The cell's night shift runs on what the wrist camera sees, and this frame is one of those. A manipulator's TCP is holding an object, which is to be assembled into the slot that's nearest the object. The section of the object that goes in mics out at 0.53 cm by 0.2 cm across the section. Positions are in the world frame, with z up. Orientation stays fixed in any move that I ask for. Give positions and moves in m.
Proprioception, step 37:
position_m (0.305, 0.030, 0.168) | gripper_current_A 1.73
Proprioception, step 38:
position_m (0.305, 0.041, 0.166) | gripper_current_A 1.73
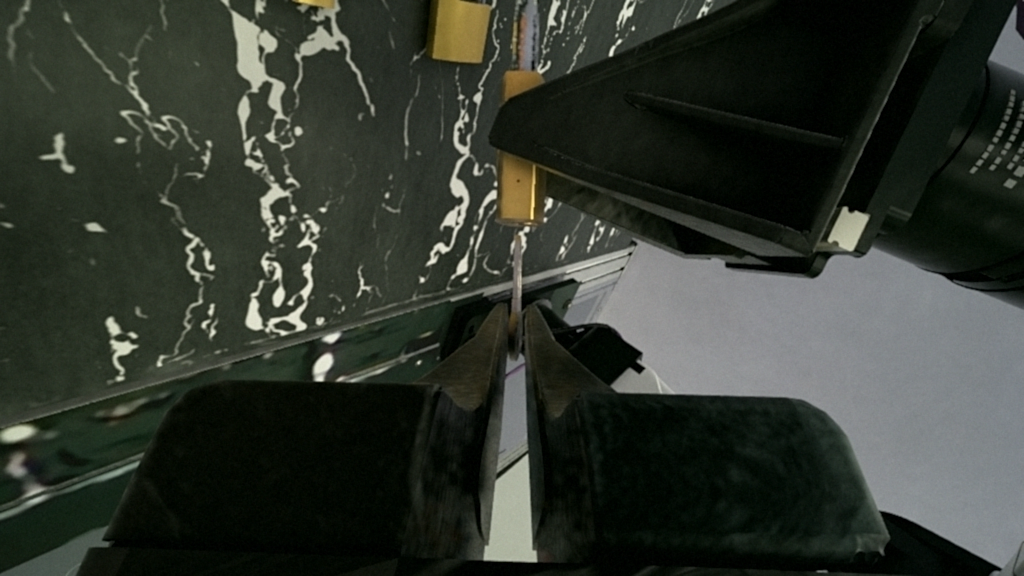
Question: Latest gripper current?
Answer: 1.73 A
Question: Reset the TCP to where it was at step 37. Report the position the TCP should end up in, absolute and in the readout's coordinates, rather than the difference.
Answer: (0.305, 0.030, 0.168)
